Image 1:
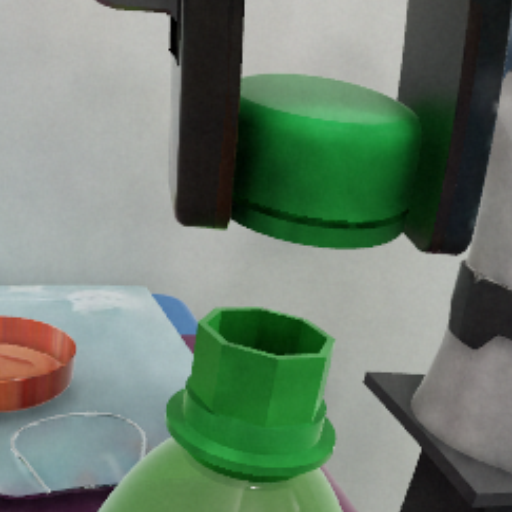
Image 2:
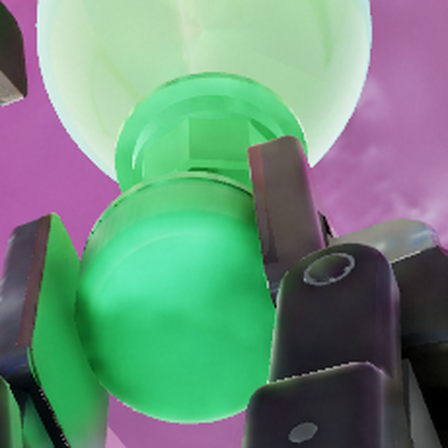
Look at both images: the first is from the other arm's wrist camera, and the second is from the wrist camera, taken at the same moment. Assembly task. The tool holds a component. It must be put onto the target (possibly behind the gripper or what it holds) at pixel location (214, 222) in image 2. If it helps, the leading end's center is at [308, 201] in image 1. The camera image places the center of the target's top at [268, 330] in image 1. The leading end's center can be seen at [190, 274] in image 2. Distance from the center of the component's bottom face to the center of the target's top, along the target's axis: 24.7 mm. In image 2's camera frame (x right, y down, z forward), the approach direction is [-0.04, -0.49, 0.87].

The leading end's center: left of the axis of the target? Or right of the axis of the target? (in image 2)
left

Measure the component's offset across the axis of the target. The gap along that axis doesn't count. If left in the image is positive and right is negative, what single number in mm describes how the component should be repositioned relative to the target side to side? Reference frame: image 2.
-3.8 mm

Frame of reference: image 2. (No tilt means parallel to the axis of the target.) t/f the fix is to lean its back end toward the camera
false

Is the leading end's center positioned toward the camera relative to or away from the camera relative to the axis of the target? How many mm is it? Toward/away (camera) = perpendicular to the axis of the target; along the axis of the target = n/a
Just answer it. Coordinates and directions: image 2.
toward, 8.8 mm
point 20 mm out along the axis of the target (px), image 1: [285, 217]
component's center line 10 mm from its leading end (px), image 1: [316, 138]
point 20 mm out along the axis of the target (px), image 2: [218, 303]
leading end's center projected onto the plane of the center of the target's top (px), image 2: [188, 175]
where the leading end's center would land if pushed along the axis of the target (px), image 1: [282, 353]
